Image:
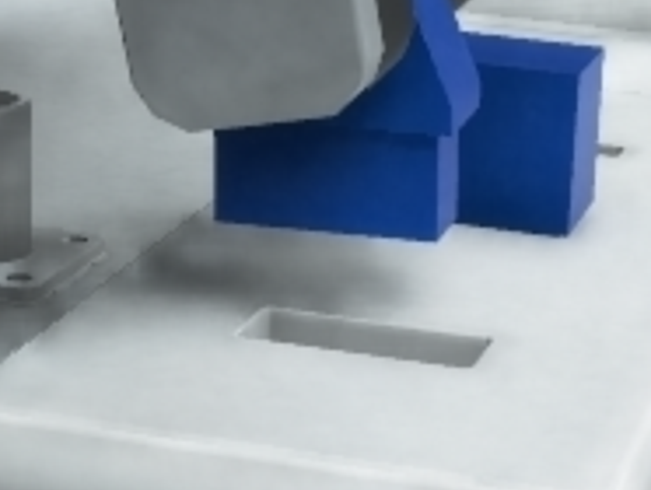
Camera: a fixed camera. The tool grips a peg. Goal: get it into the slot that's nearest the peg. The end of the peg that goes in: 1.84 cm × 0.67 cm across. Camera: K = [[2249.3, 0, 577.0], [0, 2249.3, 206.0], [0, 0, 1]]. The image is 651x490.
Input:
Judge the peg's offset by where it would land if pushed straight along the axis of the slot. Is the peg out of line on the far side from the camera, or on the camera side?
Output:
On the far side from the camera, 4.5 mm.
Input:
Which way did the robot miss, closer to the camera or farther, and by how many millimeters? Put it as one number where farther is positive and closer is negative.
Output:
+4.5 mm
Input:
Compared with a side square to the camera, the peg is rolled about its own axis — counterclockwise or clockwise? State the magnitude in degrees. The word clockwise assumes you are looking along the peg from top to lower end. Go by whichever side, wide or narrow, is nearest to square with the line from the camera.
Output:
16° clockwise
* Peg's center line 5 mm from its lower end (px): (336, 160)
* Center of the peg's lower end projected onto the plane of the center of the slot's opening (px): (332, 315)
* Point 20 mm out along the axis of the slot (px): (375, 95)
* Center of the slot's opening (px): (364, 335)
